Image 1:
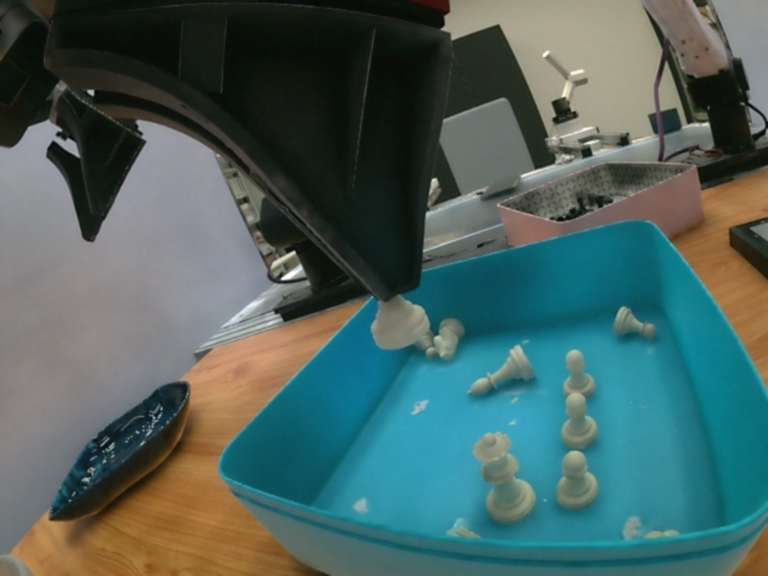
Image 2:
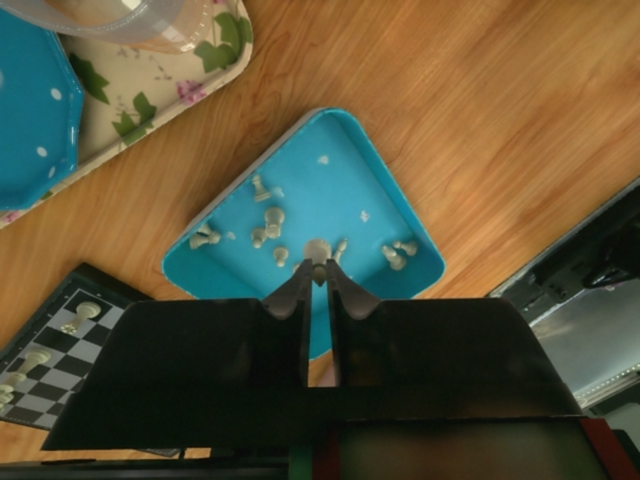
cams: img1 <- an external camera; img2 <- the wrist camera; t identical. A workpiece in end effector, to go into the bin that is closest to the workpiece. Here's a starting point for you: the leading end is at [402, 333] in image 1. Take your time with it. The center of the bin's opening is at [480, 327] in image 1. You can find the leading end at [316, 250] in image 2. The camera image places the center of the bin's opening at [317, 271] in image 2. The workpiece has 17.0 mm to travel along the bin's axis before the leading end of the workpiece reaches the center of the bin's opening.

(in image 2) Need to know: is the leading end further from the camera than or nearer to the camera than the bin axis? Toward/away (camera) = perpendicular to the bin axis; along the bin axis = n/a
Nearer

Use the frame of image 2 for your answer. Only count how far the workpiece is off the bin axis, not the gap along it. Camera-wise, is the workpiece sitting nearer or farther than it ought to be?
nearer

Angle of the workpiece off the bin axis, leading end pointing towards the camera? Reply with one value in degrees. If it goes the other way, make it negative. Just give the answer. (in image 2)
1

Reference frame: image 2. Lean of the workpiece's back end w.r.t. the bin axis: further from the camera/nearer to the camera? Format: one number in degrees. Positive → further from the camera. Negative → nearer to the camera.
1

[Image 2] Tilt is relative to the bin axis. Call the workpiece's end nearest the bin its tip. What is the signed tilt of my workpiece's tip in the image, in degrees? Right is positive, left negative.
4°

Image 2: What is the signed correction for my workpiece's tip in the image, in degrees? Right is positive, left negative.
-4°
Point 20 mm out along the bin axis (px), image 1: [464, 283]
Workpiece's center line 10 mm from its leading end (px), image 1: [393, 309]
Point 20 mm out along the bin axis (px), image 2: [320, 286]
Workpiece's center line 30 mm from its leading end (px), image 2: [319, 277]
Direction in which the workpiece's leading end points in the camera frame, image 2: [-0.06, -0.50, 0.86]
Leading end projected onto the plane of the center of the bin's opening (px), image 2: [314, 238]
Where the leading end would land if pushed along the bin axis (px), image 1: [420, 371]
